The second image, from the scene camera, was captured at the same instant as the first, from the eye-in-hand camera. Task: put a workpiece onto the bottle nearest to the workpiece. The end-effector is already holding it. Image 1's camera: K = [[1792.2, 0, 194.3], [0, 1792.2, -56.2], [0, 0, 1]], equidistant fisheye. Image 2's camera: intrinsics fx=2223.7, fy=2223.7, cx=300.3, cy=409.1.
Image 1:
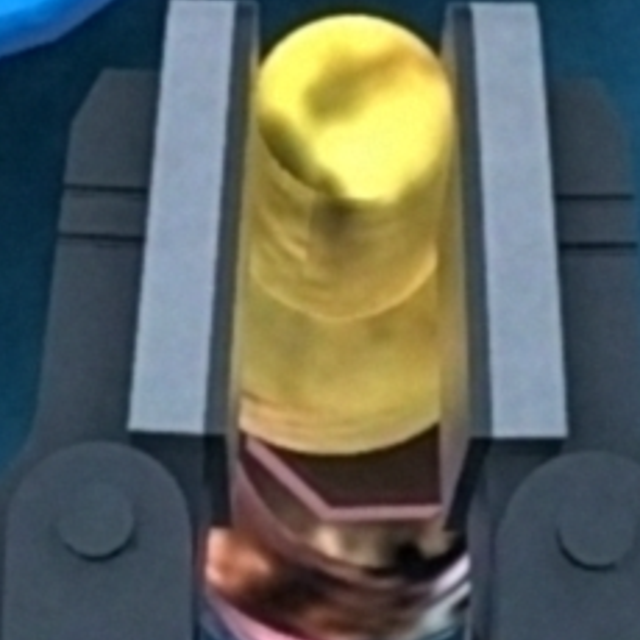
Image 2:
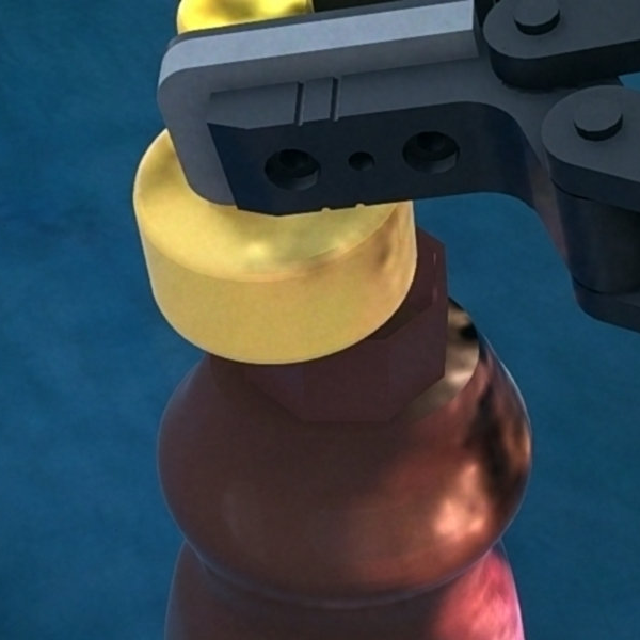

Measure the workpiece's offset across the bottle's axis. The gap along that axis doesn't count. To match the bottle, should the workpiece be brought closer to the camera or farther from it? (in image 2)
Farther
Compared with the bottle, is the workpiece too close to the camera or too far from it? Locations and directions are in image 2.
Too close
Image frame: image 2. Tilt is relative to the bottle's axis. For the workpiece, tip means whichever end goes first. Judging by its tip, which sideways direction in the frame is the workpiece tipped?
Right
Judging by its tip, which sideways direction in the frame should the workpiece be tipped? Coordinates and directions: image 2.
Left
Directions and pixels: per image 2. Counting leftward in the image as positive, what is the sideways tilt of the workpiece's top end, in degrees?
5°
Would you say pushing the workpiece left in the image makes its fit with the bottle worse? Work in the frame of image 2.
Yes
